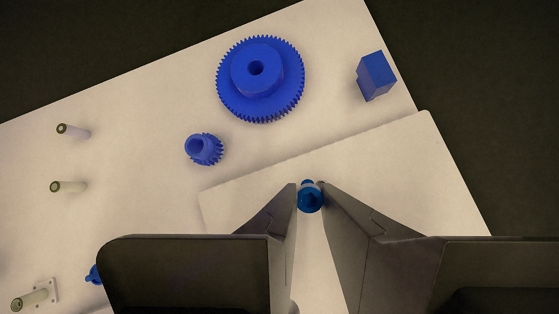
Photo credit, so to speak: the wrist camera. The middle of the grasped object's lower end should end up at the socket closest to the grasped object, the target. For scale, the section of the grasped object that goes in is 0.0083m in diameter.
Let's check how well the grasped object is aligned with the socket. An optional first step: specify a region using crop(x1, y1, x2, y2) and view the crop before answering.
crop(260, 120, 360, 220)
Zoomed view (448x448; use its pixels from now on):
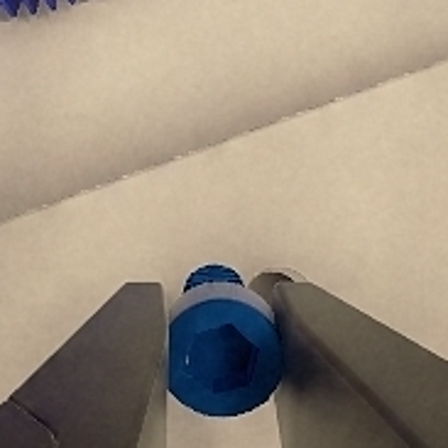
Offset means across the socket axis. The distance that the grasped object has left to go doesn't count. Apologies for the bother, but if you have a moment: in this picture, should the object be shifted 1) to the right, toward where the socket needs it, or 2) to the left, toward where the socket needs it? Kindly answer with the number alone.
1
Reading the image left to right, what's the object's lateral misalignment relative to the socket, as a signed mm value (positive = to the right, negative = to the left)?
-8.6 mm
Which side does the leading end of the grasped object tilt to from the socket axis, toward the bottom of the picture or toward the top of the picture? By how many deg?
15 deg up
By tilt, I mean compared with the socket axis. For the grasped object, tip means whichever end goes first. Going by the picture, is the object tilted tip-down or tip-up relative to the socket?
tip-up
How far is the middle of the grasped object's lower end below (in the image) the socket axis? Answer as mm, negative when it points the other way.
-1.0
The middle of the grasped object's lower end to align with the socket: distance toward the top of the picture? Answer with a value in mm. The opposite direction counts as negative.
-1.0
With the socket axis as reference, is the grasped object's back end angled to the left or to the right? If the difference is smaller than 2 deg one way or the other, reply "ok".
ok
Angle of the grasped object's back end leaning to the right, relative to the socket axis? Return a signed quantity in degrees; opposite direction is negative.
+1
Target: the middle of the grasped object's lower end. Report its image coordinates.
x=214, y=294
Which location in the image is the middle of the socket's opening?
x=279, y=302
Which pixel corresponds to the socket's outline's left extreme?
x=244, y=302
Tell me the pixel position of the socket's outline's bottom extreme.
x=280, y=337
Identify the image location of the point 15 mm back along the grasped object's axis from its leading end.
x=218, y=325
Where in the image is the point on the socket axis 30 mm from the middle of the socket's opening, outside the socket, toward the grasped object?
x=301, y=299
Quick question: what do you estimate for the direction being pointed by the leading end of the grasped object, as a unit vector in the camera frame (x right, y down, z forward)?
[0.09, -0.11, 0.99]
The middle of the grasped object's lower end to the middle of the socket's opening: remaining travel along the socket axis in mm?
Unclear when looking along the axis: probably 0 to 9 mm. A side view would help.
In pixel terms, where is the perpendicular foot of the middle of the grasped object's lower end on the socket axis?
x=281, y=301
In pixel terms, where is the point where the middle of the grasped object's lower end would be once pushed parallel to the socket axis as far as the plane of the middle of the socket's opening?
x=214, y=294
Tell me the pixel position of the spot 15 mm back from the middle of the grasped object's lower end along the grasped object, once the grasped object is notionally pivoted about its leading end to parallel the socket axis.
x=215, y=292
